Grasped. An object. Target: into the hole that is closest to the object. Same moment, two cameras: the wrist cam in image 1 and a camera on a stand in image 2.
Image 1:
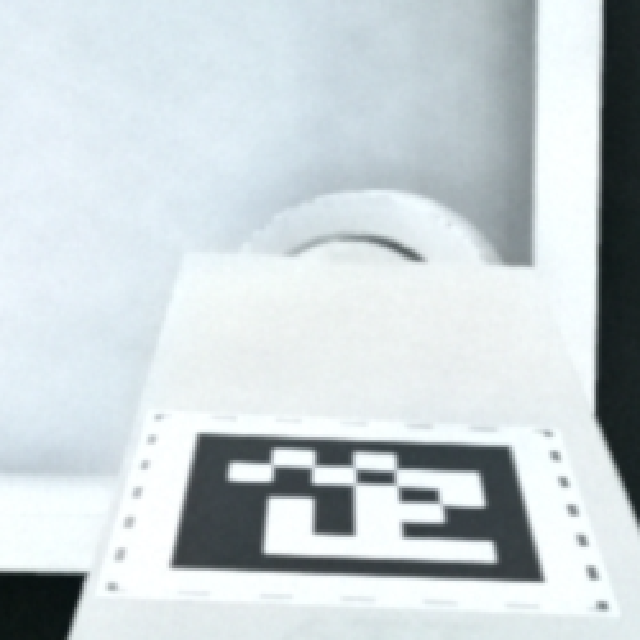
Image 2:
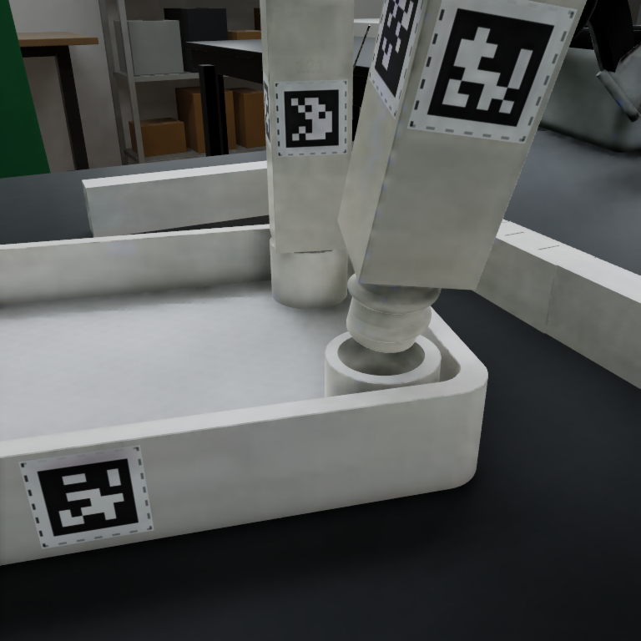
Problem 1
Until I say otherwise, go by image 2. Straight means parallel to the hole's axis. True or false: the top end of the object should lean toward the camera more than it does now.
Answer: False
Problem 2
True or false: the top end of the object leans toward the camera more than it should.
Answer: True
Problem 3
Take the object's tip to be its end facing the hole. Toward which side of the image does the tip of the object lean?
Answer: Left
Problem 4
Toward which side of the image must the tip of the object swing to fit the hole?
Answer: Right
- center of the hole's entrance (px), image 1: x=353, y=348
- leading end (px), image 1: x=349, y=334
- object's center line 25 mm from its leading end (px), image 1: x=352, y=420
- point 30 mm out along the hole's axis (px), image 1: x=312, y=382
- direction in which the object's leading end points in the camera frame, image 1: [-0.01, -0.37, 0.93]
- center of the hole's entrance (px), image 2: x=380, y=352
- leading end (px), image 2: x=380, y=331
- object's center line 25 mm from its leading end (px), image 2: x=402, y=256
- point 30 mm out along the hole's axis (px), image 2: x=385, y=252
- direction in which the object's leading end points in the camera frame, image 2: [-0.17, 0.79, 0.59]
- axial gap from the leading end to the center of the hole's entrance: 5.7 mm
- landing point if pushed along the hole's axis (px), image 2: x=379, y=349
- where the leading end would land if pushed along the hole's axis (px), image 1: x=356, y=329
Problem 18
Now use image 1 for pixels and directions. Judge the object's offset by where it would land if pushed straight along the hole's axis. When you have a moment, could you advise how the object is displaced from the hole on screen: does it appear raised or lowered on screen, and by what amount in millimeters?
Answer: Raised, 2.0 mm
